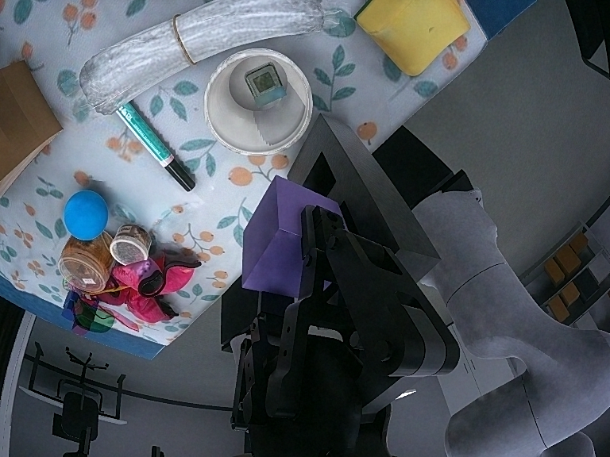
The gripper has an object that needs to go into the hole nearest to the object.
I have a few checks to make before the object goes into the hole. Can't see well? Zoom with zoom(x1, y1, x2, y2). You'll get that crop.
zoom(260, 150, 450, 340)
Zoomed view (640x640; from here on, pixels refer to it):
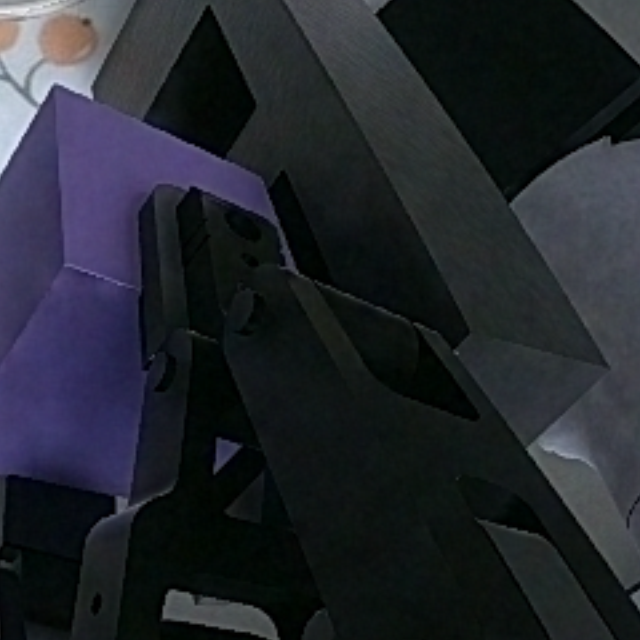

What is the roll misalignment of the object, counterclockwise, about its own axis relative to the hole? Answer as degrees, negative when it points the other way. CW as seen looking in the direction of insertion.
-1

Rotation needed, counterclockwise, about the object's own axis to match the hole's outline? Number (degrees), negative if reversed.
1

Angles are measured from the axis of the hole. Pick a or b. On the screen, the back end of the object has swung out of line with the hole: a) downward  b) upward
b

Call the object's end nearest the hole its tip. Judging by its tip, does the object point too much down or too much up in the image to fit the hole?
down

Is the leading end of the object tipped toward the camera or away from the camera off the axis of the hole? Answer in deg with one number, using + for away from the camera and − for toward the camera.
1

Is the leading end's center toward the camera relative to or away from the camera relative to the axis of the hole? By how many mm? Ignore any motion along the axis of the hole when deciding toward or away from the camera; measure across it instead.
away, 0.3 mm
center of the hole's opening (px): (248, 346)
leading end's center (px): (227, 340)
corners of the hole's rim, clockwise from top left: (284, 166), (365, 358), (209, 526), (166, 337)
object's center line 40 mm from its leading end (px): (44, 285)
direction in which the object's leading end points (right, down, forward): [0.86, 0.28, 0.41]

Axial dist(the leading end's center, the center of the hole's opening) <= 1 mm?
no
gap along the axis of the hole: 5.1 mm
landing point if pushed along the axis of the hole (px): (248, 345)
